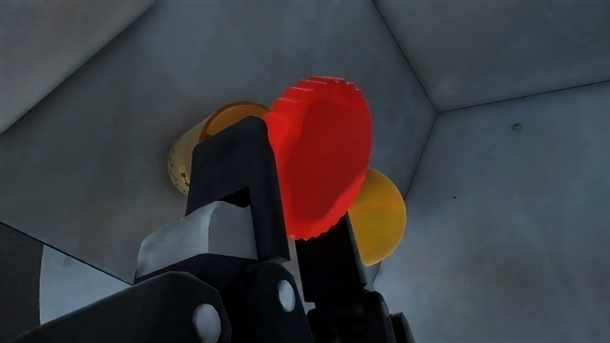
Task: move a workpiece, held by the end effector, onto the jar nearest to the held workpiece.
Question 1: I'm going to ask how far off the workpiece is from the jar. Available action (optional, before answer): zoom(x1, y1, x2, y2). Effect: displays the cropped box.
zoom(140, 50, 420, 330)
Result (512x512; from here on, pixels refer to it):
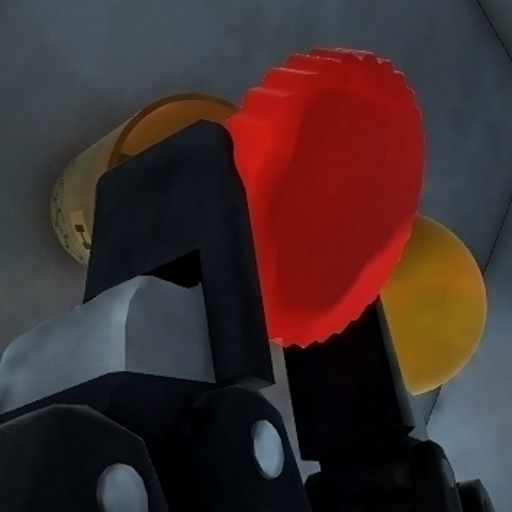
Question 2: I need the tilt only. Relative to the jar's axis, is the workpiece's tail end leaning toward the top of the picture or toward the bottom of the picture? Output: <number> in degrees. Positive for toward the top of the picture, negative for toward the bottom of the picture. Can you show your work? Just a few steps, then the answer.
Leading end at (312, 196)
10 mm back along its center line: (357, 211)
If it were straight, that would be at (352, 192)
The difference has a component of 20.2 px toward the bottom of the picture
At about 6.15 px/mm, that's 20.2 / 6.15 = 3.3 mm
Its tail end leans asin(3.3 / 10) = 19° that way, so its leading end points toward the top of the picture
Final answer: -19
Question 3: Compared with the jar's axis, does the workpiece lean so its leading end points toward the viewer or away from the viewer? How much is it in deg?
Toward, 8 degrees
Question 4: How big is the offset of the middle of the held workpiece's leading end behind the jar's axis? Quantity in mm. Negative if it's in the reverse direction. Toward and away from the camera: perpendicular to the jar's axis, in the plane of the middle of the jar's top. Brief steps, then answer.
Leading end at (312, 196), jar at (207, 196)
Gap along the axis ≈ 32.5 mm
Pushed straight on, it lands at (215, 207)
Its miss has a component of 6.1 px away from the viewer
Scale that way ≈ 3.96 px/mm
Offset = 6.1 / 3.96 = 1.5 mm
Final answer: +1.5
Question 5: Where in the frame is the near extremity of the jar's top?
(105, 208)
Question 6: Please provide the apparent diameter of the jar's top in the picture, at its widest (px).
208 px
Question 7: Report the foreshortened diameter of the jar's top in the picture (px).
181 px
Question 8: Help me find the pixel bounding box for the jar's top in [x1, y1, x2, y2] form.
[105, 93, 288, 299]
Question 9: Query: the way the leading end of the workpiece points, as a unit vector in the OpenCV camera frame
[-0.74, -0.27, 0.62]
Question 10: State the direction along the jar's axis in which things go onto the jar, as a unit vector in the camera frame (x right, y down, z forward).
[-0.64, 0.04, 0.77]
